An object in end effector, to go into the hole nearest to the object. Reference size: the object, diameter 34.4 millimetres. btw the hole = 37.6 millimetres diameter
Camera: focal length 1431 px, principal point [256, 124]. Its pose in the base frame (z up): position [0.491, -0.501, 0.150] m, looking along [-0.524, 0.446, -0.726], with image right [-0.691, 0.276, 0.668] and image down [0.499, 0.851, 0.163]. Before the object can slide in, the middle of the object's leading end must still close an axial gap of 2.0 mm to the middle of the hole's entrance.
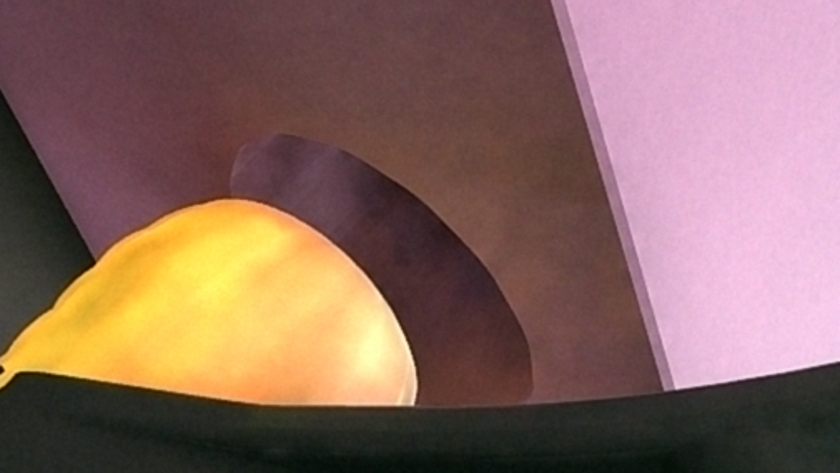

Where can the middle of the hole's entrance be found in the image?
[372, 284]
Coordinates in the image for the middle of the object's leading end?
[345, 263]
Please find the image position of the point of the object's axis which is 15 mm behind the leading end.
[237, 375]
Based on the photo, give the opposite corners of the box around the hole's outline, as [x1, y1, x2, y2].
[229, 133, 532, 425]
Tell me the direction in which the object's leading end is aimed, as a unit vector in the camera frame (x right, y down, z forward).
[0.69, -0.67, 0.26]
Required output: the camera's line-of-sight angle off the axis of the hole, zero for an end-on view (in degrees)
63 degrees
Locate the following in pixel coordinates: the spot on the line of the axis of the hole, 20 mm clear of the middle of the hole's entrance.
[239, 426]
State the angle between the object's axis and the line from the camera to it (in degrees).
76 degrees
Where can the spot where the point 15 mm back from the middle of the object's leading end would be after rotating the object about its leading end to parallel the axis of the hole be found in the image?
[243, 369]
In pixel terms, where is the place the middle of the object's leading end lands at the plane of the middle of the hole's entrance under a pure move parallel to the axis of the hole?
[358, 250]
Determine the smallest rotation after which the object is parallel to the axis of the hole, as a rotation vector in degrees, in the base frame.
[1, -10, -8]
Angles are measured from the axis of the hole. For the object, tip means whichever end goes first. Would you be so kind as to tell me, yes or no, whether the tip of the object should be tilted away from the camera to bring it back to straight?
Yes
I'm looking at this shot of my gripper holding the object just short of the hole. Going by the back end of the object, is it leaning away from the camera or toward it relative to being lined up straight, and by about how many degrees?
Away from the camera, 13°
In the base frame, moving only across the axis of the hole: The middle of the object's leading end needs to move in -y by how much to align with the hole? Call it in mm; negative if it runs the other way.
-5
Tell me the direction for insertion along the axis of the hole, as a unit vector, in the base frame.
[-0.99, -0.12, 0.00]
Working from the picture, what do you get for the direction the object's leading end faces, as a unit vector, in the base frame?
[-0.95, -0.27, 0.17]
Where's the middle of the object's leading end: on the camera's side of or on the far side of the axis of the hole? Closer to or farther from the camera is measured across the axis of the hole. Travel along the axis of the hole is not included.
Camera's side
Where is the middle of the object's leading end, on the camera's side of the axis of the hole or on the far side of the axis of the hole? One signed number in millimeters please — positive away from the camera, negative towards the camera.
-3
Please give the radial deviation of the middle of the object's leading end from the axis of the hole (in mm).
5 mm
